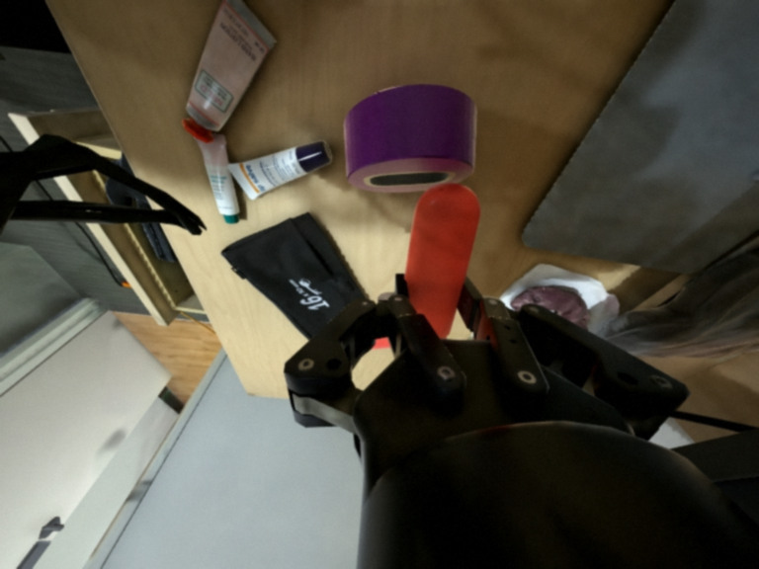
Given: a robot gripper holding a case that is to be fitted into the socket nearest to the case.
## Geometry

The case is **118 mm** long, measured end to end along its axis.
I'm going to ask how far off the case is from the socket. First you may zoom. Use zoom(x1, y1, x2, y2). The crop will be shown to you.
zoom(310, 150, 650, 490)
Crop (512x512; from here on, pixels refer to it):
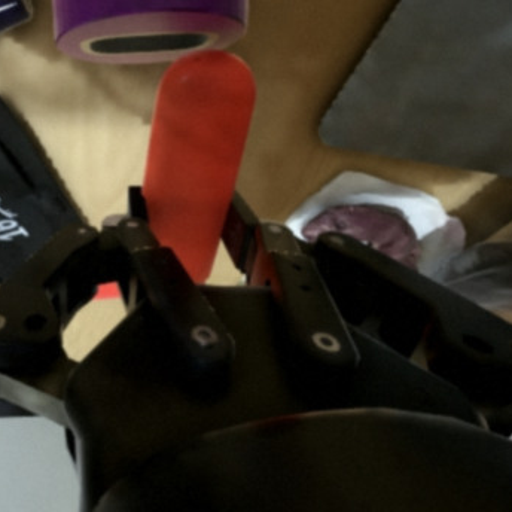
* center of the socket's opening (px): x=147, y=44
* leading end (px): x=213, y=51
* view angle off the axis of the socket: 76°
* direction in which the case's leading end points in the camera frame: [0.01, -0.79, -0.61]
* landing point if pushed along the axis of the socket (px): x=213, y=38
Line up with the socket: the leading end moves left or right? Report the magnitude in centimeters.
2.28 cm left
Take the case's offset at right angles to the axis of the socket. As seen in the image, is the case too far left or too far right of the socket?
Too far right
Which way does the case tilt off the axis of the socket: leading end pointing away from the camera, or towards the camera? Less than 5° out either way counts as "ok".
towards
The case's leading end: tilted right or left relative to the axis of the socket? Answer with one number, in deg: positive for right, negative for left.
8
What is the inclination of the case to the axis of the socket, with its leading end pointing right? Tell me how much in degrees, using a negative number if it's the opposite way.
8
